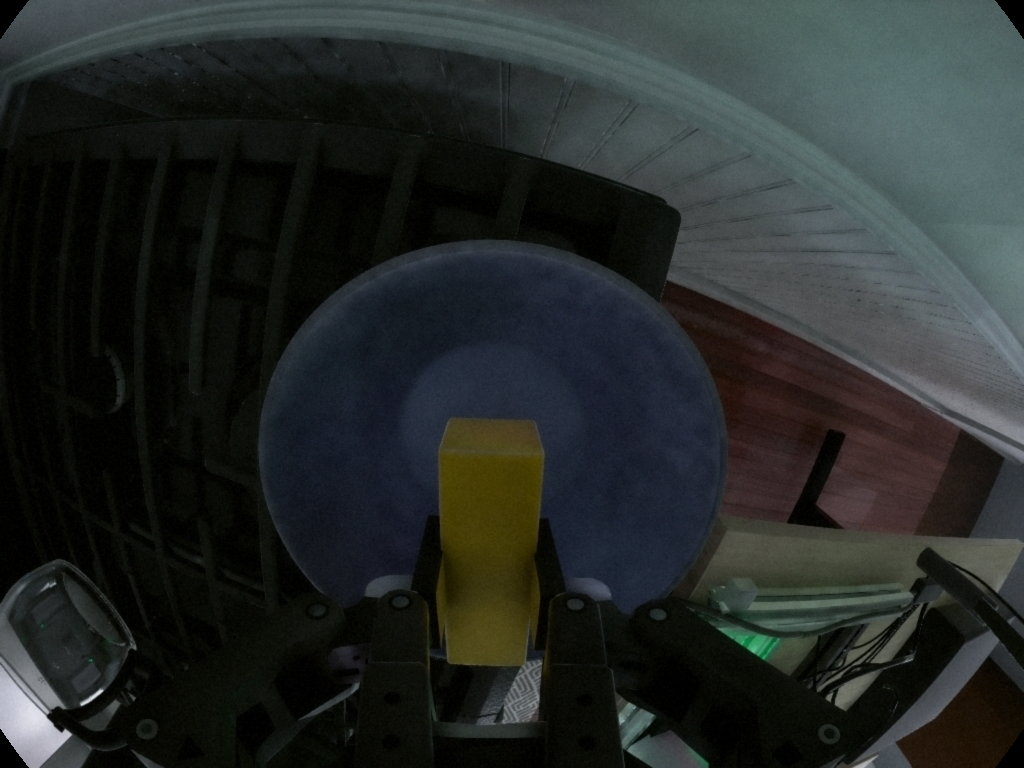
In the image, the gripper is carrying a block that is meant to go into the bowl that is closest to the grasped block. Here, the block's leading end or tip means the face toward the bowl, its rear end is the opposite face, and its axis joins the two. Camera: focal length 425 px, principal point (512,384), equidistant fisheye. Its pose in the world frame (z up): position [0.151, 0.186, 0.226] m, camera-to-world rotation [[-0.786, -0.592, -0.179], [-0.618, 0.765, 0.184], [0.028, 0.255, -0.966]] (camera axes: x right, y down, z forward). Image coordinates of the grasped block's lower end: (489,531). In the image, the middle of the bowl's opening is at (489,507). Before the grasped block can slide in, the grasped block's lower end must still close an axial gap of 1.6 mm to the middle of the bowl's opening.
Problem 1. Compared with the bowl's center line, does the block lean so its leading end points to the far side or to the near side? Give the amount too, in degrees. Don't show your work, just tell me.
far side, 1.5°
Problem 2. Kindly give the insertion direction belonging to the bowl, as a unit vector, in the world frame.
[0.00, 0.00, -1.00]
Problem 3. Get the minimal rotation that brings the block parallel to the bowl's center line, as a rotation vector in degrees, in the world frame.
[-1, -1, 0]
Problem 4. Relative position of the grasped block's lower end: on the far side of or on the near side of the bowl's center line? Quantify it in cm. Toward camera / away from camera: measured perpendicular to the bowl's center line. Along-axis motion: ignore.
far side, 0.86 cm
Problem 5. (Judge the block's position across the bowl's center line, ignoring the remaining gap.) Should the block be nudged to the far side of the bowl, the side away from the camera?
No
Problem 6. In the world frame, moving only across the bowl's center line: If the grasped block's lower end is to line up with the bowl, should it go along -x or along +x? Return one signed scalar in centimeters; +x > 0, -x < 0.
0.49
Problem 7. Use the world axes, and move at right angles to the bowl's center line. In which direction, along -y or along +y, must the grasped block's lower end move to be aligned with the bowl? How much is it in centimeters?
-y, 0.70 cm
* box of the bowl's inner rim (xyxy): [264, 250, 719, 659]
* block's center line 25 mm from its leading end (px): (487,576)
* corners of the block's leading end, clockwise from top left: (448,416), (535,419), (521,615), (452,613)
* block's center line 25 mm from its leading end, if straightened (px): (487,578)
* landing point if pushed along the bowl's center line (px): (489,528)
